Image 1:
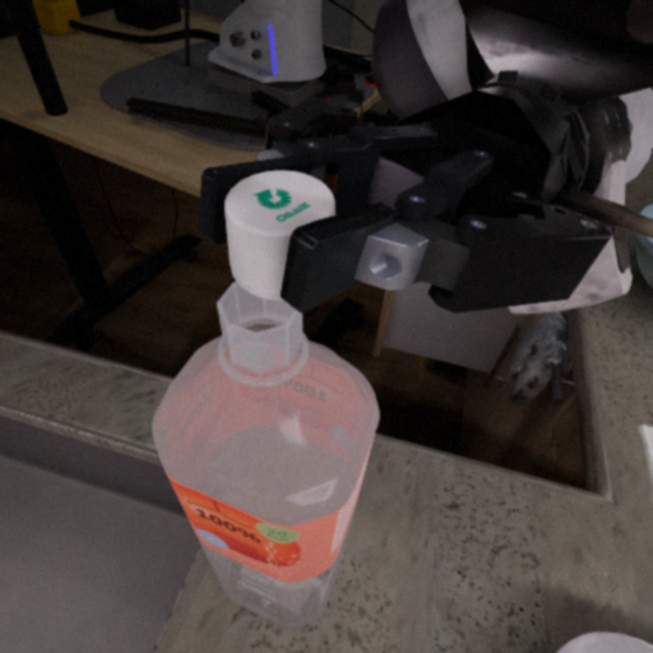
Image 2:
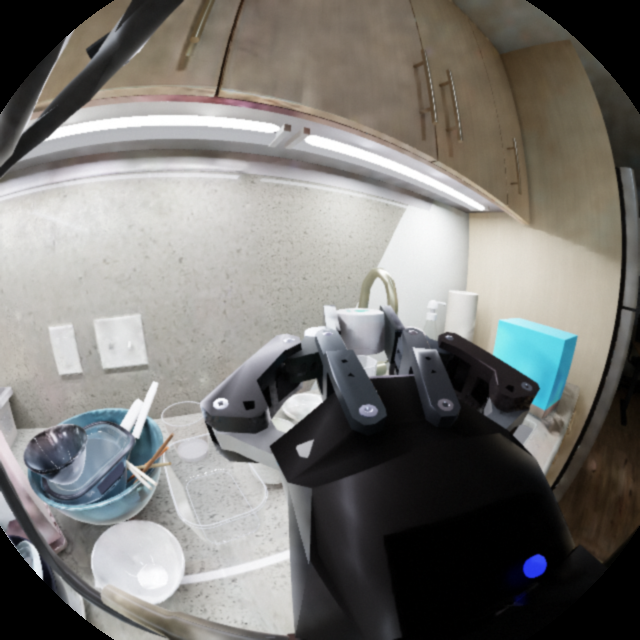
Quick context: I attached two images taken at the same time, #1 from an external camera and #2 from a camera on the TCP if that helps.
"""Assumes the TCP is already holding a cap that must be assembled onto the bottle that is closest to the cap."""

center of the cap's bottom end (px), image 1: (284, 262)
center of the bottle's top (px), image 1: (259, 303)
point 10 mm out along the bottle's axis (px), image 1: (258, 280)
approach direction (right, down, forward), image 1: [-0.05, 0.67, 0.74]
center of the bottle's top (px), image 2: (357, 361)
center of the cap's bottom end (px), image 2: (358, 348)
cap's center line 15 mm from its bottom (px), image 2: (359, 324)
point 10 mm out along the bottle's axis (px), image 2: (358, 347)
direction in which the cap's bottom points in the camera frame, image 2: [0.00, 0.99, 0.17]
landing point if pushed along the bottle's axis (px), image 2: (357, 366)
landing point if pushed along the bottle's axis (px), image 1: (285, 292)
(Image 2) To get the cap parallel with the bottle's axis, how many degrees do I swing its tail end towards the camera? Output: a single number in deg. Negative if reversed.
3
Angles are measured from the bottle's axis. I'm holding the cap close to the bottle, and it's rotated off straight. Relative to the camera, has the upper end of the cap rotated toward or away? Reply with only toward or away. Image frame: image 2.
away
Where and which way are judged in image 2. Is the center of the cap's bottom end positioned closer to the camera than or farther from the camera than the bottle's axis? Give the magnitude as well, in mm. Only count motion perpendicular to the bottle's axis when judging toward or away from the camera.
9.5 mm closer
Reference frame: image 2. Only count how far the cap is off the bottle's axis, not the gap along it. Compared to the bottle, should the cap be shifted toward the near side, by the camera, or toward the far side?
Toward the far side, 9.5 mm.
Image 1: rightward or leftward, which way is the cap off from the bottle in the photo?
rightward
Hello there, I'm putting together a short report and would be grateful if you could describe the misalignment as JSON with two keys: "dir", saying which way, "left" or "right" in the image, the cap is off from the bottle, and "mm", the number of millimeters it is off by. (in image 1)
{"dir": "right", "mm": 8.3}
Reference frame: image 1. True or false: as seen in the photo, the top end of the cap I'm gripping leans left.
True
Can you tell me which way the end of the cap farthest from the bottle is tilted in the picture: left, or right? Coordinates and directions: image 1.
Left
